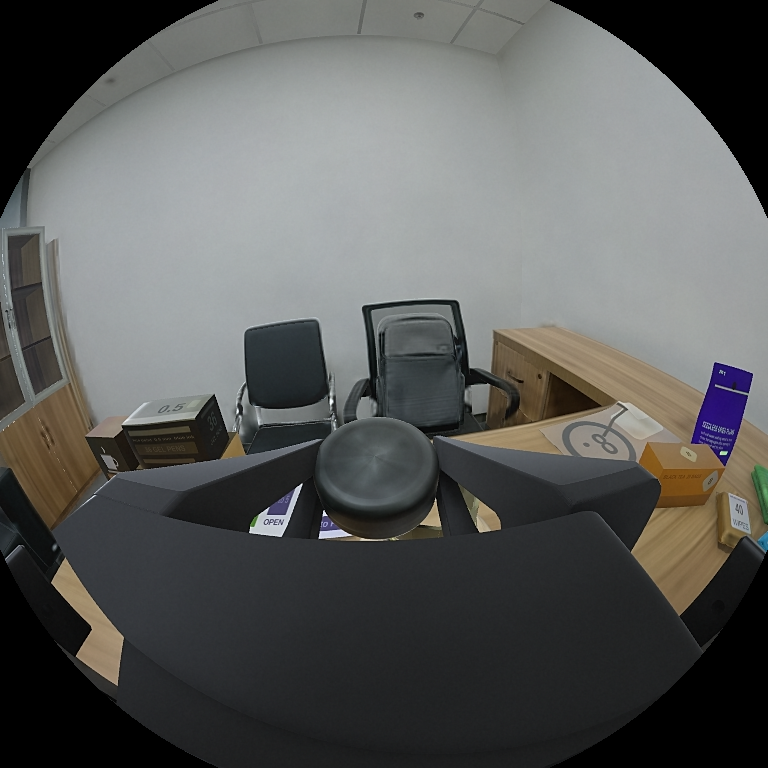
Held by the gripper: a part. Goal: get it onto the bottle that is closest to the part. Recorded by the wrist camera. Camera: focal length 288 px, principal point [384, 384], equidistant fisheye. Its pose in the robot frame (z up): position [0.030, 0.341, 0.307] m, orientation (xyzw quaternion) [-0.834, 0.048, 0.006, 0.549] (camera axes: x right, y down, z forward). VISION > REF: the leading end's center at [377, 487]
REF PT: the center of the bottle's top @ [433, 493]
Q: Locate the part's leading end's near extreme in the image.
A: [374, 540]

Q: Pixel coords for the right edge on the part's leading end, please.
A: [435, 486]

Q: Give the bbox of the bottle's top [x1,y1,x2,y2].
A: [386, 463, 479, 529]

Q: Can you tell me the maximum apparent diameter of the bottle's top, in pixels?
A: 93 px

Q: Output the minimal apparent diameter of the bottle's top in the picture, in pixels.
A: 66 px

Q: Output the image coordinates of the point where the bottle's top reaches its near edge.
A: [437, 529]

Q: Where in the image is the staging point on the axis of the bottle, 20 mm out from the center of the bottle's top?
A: [435, 451]

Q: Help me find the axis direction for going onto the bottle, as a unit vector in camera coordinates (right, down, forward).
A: [0.06, 0.92, 0.40]

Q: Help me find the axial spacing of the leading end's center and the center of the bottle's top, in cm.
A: 0.63 cm

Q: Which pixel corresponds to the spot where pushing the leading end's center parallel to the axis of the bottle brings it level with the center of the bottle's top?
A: [379, 499]

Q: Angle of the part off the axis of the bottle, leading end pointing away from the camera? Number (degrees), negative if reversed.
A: +13

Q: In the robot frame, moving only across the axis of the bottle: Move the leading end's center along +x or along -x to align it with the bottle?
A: +x

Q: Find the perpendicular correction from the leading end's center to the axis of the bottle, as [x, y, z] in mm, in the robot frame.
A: [20.5, 0.1, 0.0]

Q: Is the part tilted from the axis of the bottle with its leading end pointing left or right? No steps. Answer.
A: left

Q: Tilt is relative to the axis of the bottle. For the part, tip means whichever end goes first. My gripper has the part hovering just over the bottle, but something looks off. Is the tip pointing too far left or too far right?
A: Too far left.

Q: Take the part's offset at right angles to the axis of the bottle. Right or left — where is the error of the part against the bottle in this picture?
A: Left

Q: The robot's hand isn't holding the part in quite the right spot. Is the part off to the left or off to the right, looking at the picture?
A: It's off to the left.

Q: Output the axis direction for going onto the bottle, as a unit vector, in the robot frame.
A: [0.00, 0.00, -1.00]

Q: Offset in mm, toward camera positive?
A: 2.5 mm

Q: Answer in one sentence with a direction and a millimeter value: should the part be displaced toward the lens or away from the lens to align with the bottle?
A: It should be displaced 2.5 mm away from the lens.
